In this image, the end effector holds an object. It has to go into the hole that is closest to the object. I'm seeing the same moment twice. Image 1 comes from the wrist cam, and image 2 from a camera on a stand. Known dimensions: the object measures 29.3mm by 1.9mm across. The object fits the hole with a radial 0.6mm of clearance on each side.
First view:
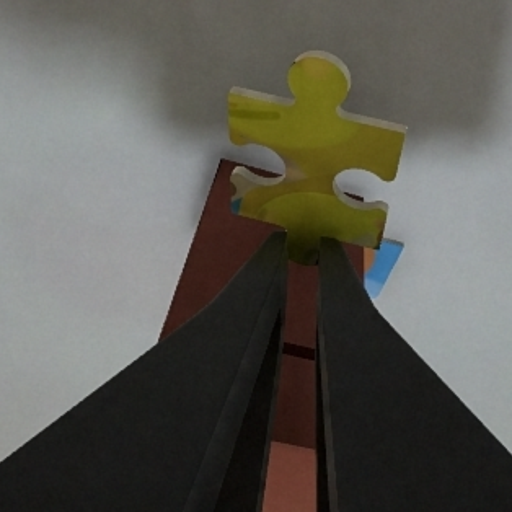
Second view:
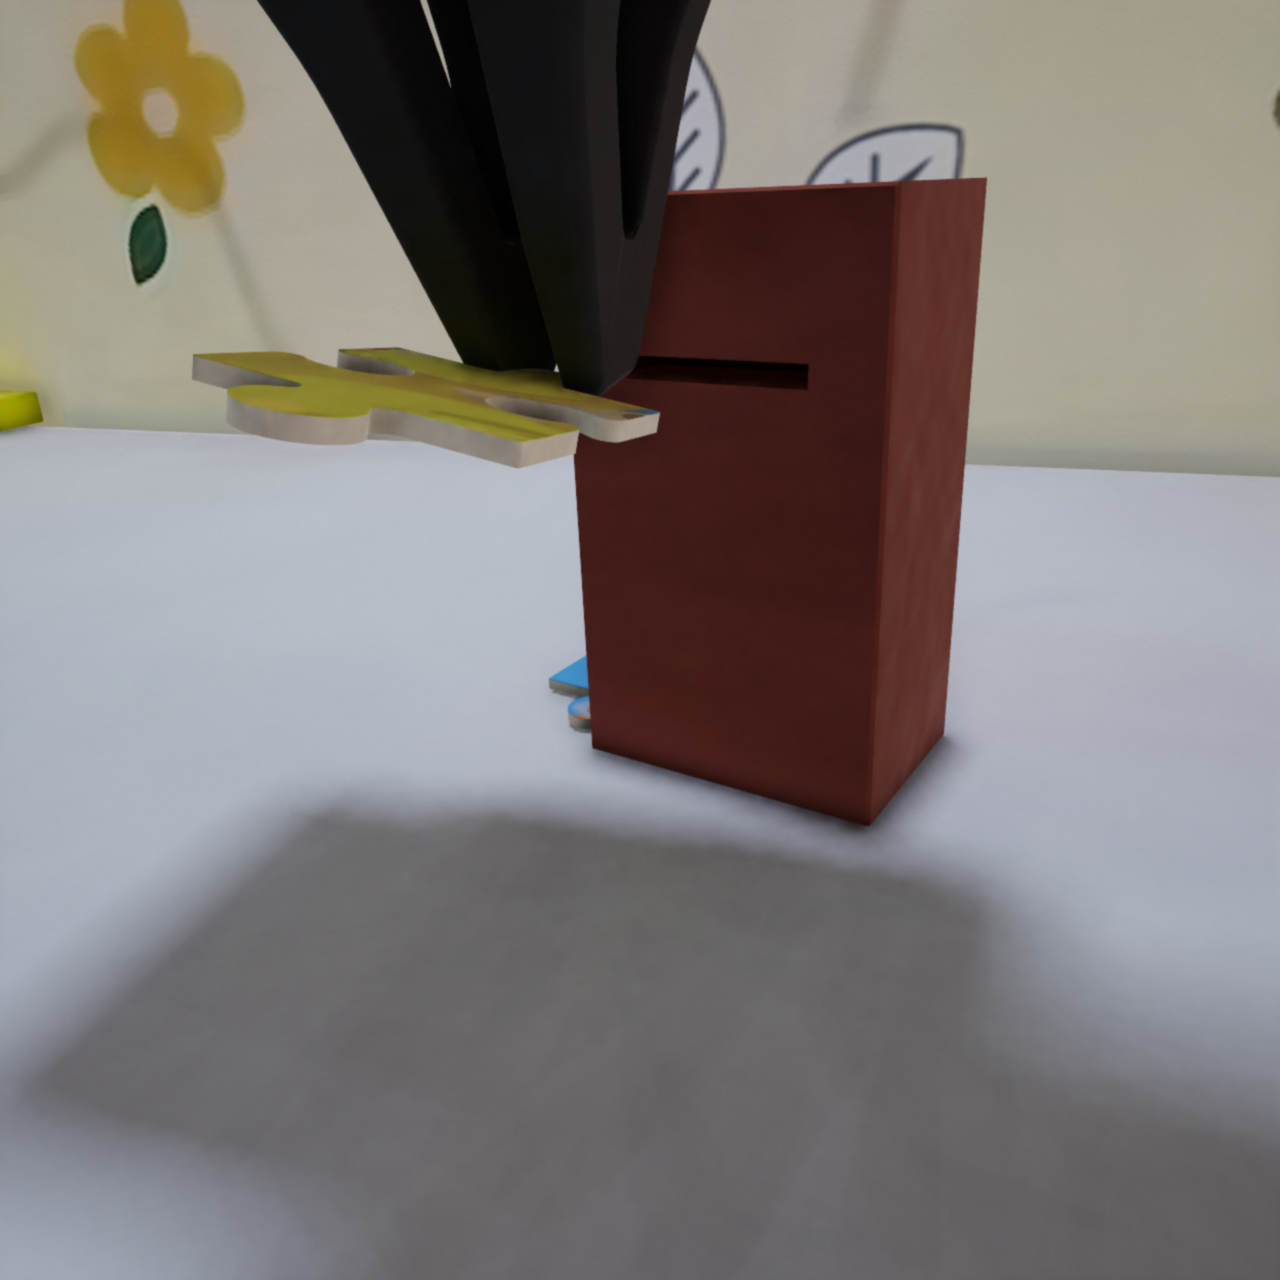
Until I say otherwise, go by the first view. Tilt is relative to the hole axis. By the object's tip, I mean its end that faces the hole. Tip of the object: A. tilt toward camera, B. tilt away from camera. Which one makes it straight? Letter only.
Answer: A
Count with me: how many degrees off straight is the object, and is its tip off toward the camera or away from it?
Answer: 9 degrees, away from the camera.
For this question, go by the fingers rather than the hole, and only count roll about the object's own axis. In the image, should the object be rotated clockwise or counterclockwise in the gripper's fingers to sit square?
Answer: counterclockwise
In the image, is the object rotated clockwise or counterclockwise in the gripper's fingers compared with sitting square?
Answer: clockwise
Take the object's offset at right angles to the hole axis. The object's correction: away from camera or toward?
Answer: Away from the camera.
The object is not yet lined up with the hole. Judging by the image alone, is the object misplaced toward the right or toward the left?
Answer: Toward the left
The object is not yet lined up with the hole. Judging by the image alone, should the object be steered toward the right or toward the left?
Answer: Toward the right
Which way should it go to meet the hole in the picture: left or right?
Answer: Right
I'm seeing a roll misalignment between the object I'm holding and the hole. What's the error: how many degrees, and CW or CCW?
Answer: 10° CW
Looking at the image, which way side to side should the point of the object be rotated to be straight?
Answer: Left
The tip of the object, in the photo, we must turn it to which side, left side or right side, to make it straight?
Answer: left
